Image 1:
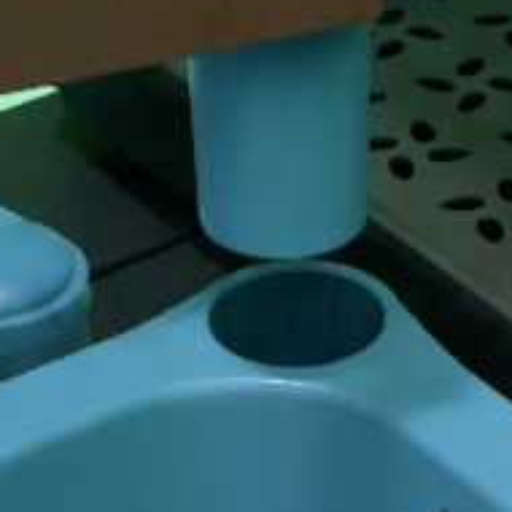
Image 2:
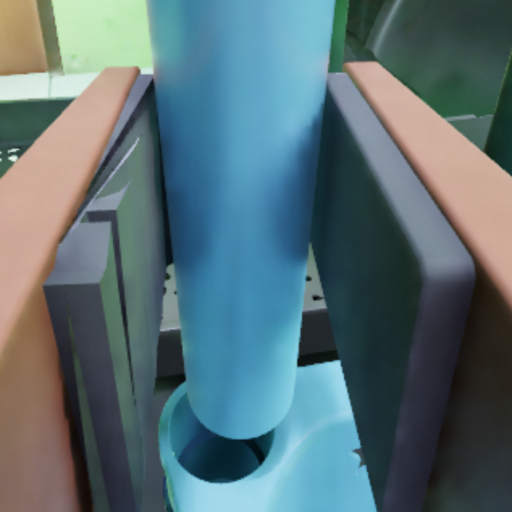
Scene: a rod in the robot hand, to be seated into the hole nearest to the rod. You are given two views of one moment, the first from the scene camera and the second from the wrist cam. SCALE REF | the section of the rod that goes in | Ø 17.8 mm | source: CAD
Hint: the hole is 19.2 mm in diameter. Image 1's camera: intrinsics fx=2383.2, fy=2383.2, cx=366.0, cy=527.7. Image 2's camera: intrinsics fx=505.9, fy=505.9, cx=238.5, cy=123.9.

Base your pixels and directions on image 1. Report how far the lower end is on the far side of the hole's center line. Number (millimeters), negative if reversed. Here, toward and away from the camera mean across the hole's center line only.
-4
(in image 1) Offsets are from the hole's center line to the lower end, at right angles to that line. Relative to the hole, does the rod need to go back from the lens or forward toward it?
Back from the lens, 4 mm.
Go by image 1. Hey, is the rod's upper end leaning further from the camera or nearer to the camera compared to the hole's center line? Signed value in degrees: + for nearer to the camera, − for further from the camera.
-1
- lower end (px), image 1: (284, 222)
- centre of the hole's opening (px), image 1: (296, 315)
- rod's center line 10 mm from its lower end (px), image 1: (281, 137)
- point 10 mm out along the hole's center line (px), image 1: (294, 236)
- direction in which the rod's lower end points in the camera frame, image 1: [0.01, 0.79, 0.61]
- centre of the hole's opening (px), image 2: (221, 424)
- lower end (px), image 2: (240, 389)
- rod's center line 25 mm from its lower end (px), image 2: (240, 279)
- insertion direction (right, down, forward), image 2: [-0.02, 0.88, 0.48]
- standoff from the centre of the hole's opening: 14 mm
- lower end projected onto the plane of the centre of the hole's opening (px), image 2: (239, 438)
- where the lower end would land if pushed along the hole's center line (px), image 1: (287, 335)
